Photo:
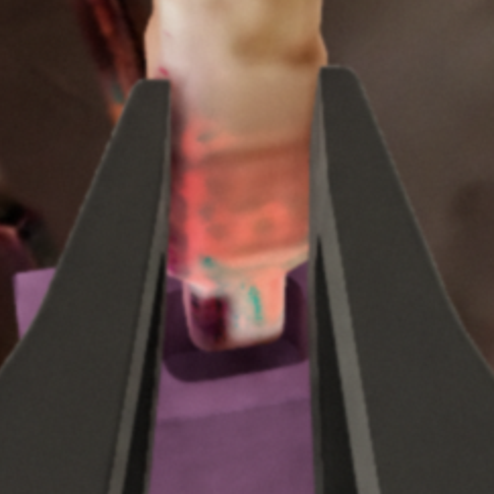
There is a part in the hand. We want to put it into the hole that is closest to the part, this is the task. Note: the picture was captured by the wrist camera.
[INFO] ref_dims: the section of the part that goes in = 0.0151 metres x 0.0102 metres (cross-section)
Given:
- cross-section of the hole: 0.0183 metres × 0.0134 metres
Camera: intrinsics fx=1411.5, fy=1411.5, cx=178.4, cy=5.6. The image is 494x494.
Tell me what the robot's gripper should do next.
It's lined up and straight, so push it straight in.
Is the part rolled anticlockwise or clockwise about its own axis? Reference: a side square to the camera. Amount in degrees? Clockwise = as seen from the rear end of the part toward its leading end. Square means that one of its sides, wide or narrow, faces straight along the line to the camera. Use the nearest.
10 degrees anticlockwise
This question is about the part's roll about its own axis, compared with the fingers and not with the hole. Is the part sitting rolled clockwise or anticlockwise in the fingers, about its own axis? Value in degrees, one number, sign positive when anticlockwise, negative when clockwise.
11
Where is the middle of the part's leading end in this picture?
[232, 312]
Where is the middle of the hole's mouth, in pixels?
[234, 326]
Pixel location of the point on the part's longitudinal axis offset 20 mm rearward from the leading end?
[232, 199]
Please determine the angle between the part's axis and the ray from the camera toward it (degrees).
36
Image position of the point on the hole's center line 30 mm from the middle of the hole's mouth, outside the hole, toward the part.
[232, 154]
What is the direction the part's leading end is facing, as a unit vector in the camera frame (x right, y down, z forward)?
[0.03, 0.75, 0.66]
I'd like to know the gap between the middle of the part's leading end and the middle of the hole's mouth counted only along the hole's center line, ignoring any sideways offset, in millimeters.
3.0
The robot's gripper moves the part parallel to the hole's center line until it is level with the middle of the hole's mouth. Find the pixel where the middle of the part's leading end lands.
[233, 327]
